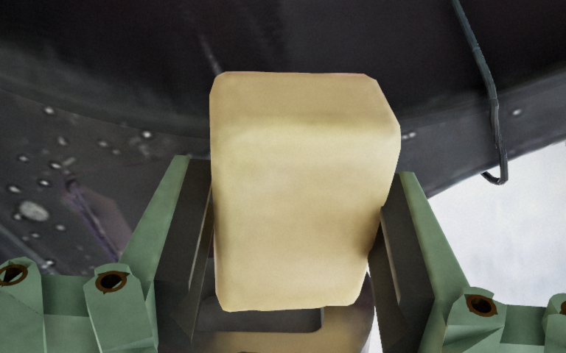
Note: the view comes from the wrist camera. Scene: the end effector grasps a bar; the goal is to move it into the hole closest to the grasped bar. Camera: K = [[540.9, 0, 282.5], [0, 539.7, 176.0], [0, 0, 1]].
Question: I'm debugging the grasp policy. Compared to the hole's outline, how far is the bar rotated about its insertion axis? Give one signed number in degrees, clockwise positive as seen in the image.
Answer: -9°

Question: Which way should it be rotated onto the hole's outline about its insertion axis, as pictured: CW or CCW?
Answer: CW

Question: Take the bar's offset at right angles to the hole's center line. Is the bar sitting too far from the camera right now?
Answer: No

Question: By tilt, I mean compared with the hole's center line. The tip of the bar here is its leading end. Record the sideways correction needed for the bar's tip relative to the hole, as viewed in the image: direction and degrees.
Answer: Right, 6°

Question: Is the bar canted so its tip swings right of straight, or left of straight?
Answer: Left

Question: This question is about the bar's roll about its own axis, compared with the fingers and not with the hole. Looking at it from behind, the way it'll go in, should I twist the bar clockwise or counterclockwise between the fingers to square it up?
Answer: clockwise

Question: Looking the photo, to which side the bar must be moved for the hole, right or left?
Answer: Left

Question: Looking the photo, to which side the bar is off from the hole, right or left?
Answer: Right
